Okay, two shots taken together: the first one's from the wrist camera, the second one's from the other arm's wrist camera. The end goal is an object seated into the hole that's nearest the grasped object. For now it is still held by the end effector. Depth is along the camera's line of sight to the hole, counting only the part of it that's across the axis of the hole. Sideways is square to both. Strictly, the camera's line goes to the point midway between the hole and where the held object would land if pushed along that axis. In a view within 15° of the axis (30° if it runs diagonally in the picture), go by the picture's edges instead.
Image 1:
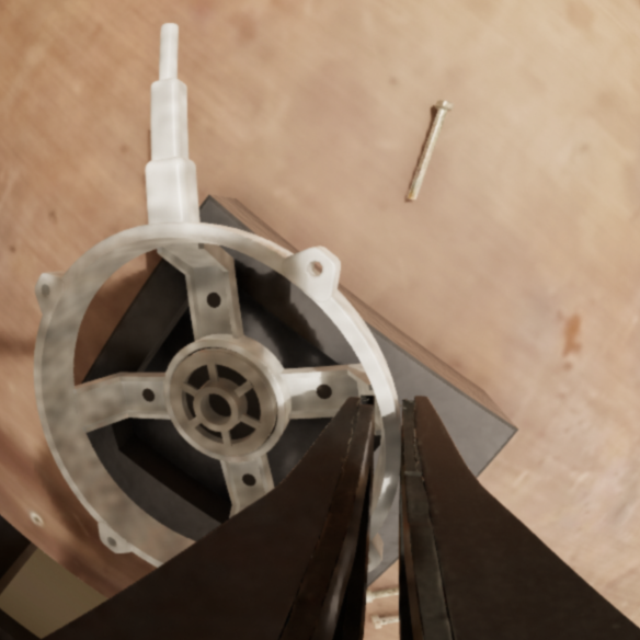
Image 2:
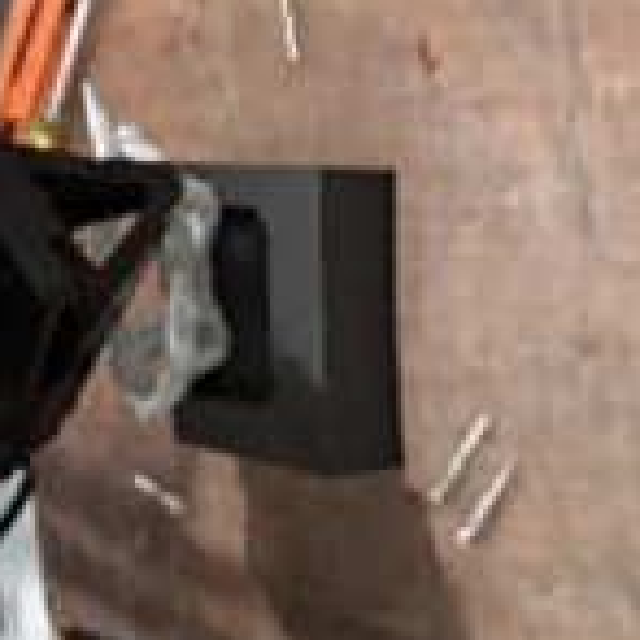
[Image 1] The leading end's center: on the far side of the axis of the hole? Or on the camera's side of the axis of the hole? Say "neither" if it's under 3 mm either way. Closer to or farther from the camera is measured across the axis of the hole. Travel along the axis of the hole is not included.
Camera's side
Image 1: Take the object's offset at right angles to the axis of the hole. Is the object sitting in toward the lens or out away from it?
in
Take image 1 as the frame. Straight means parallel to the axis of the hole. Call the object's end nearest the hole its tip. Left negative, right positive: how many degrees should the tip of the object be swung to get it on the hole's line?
-8°
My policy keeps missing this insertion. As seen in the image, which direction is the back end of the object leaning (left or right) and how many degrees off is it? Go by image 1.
Left, 8 degrees
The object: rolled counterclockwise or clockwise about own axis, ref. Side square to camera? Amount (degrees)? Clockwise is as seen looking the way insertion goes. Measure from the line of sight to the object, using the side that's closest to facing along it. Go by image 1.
Counterclockwise, 7°
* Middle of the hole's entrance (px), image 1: x=241, y=430
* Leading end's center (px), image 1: x=233, y=392
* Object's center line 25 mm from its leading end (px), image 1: x=195, y=428
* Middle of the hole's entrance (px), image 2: x=223, y=305
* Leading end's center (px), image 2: x=194, y=269
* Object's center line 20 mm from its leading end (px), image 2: x=148, y=274
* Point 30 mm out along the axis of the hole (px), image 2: x=158, y=308
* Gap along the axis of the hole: 7.6 mm
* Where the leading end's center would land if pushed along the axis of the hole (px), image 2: x=210, y=269
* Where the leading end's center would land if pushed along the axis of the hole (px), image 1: x=238, y=382
